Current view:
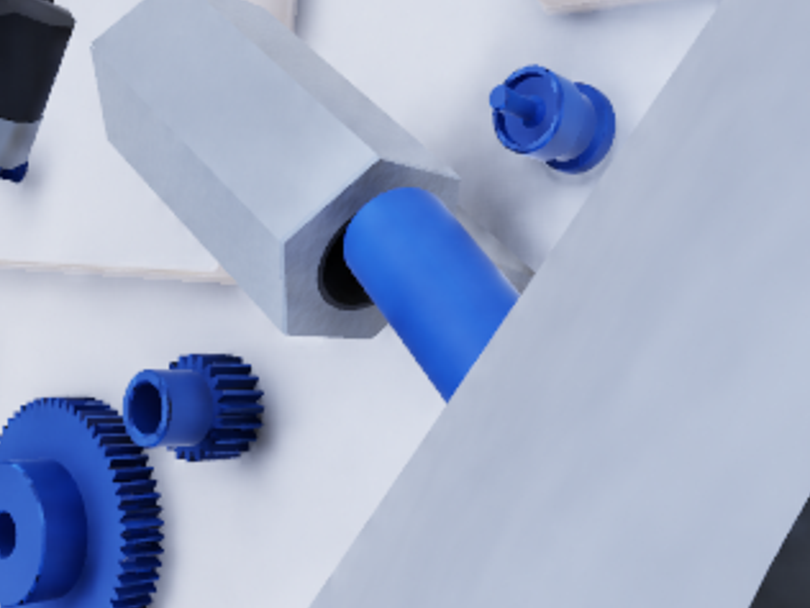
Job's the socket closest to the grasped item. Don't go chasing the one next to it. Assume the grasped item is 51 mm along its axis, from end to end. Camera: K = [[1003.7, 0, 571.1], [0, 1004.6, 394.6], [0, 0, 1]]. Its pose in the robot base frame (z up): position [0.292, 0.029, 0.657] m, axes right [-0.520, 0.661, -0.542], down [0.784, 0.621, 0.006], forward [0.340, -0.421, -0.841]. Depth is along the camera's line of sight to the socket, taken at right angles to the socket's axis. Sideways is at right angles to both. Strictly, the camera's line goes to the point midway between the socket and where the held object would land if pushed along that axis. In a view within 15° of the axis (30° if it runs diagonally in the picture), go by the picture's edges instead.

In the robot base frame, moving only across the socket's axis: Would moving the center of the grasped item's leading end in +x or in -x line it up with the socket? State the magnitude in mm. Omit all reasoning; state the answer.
+x, 6 mm
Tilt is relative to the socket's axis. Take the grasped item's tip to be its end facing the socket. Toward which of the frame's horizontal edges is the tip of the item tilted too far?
Toward the top edge
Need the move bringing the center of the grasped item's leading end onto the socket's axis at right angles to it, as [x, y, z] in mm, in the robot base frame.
[6.0, 0.0, -3.7]
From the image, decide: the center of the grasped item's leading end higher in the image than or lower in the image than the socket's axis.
Higher
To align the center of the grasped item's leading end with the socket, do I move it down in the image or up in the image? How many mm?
Down, 4 mm
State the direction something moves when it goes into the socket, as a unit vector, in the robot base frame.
[0.00, -1.00, 0.00]
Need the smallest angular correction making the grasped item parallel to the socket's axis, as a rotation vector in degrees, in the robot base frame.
[-9, 0, 3]
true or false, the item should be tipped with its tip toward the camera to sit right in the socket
true
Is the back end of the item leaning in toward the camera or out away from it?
toward
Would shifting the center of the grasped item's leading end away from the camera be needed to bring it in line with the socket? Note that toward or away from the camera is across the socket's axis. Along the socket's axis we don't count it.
Yes
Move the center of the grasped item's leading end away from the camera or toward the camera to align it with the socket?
Away
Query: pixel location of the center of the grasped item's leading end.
(394, 232)
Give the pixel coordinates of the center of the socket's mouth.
(375, 256)
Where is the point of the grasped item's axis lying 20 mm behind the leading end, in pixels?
(468, 328)
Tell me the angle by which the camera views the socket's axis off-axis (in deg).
52 degrees
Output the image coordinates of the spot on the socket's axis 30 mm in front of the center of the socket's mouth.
(514, 393)
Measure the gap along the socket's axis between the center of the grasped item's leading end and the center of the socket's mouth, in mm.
4 mm
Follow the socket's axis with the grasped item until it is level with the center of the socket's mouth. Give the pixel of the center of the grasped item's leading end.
(375, 215)
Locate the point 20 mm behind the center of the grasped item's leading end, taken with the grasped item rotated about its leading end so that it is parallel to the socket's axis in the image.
(491, 323)
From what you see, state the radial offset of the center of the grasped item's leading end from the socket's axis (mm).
7 mm
